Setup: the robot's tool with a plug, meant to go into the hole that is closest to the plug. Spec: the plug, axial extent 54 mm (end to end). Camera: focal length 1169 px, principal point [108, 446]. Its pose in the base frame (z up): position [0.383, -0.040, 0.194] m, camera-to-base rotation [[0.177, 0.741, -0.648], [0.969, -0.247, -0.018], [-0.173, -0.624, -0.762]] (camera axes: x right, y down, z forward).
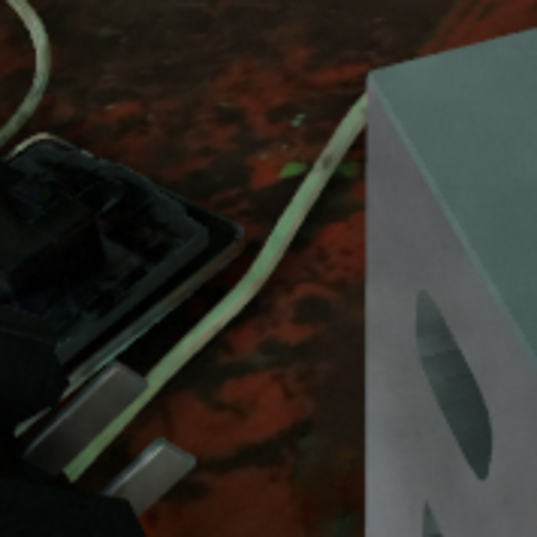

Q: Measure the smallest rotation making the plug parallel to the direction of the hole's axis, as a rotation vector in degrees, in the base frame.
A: [-31, 0, -11]

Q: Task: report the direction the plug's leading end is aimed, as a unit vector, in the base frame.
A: [-0.18, 0.84, 0.51]

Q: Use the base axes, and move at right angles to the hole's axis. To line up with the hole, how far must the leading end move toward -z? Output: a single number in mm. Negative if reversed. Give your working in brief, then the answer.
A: Move toward the bottom of the picture ≈ 5.3 mm, along [0.76, 0.00, -0.65]
Move further from the camera ≈ 2.5 mm, along [-0.65, 0.00, -0.76]
z: 5.3 × -0.65 + 2.5 × -0.76 = -5.3 mm
Answer: 5.3

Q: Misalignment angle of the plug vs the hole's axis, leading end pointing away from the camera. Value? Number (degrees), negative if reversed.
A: -18

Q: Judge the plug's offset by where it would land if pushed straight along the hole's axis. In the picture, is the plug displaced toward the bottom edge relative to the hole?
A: No

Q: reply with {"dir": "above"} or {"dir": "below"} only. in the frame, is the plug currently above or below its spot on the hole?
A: {"dir": "above"}

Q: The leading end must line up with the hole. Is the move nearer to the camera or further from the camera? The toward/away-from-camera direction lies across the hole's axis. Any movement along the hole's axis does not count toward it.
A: further

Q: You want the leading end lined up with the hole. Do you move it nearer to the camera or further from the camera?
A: further

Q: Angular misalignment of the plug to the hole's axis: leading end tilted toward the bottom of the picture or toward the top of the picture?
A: up

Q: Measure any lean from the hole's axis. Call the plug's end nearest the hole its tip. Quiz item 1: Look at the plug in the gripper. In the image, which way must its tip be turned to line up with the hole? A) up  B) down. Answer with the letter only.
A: B

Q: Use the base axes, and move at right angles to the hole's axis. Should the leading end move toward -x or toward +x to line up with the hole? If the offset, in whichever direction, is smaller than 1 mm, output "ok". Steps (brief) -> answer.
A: Move toward the bottom of the picture ≈ 5.3 mm, along [0.76, 0.00, -0.65]
Move further from the camera ≈ 2.5 mm, along [-0.65, 0.00, -0.76]
x: 5.3 × 0.76 + 2.5 × -0.65 = 2.4 mm
Answer: +x

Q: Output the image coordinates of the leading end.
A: [155, 409]

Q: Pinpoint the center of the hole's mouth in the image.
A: [451, 383]

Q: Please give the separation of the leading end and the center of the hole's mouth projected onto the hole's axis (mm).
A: 32.9

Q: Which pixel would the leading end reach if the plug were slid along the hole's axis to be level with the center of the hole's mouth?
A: [445, 335]

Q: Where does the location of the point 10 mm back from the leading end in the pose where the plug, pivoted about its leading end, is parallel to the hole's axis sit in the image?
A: [68, 431]
